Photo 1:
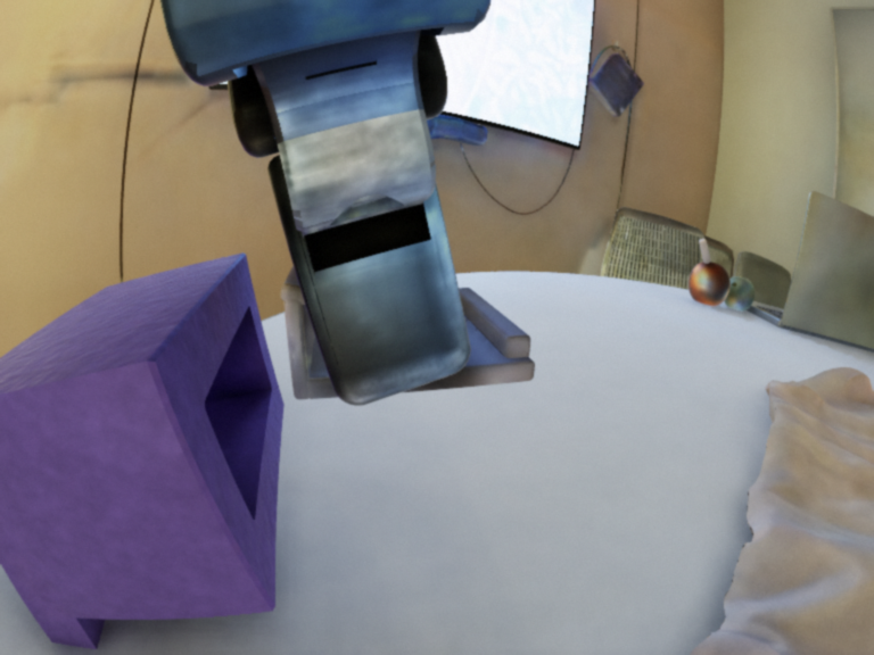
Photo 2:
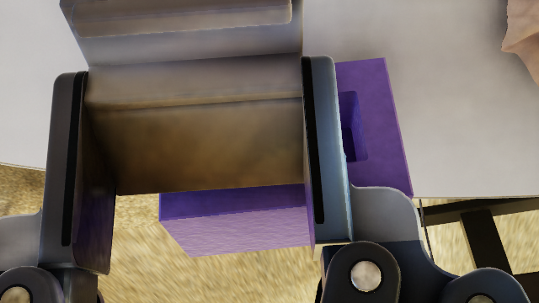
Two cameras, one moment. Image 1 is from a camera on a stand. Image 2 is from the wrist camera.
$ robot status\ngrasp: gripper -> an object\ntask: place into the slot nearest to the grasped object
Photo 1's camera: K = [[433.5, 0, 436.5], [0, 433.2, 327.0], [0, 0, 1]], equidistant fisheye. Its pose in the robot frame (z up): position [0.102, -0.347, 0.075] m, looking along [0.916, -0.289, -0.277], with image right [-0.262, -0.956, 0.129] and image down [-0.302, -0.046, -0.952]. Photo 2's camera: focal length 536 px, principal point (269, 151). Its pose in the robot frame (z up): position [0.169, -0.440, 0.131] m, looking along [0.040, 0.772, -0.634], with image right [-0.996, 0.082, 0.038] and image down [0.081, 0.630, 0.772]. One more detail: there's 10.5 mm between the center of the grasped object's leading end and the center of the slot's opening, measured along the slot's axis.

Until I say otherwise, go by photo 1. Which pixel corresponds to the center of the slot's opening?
(247, 393)
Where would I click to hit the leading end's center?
(295, 308)
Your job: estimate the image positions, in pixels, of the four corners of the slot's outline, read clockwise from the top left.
(249, 304), (272, 388), (254, 522), (203, 404)
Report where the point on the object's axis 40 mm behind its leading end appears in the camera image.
(486, 299)
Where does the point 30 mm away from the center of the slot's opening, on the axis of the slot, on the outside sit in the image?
(411, 360)
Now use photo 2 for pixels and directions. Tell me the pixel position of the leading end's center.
(211, 154)
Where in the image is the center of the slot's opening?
(277, 133)
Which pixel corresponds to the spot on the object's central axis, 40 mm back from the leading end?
(182, 30)
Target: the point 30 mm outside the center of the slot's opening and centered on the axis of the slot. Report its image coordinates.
(269, 68)
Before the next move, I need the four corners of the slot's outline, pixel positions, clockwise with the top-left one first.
(192, 107), (356, 90), (368, 160), (194, 178)
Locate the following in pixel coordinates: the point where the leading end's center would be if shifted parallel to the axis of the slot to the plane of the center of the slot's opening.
(218, 172)
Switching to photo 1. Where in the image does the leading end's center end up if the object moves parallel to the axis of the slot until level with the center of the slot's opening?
(246, 318)
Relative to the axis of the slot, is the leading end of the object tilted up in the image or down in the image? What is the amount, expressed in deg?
up, 8.0 deg
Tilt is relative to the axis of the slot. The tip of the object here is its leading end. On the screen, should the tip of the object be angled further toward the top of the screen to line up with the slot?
No
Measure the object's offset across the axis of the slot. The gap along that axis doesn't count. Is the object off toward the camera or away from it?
away
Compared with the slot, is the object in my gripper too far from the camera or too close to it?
It's too far from the camera.
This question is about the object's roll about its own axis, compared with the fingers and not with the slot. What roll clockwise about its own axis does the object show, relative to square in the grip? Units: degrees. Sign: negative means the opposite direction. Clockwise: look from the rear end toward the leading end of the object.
-0.6
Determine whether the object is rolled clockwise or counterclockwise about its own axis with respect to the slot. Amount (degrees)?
clockwise, 0.9 deg
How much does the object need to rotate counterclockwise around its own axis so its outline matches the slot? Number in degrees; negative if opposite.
0.9
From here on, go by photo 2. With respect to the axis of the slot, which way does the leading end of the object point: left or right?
left
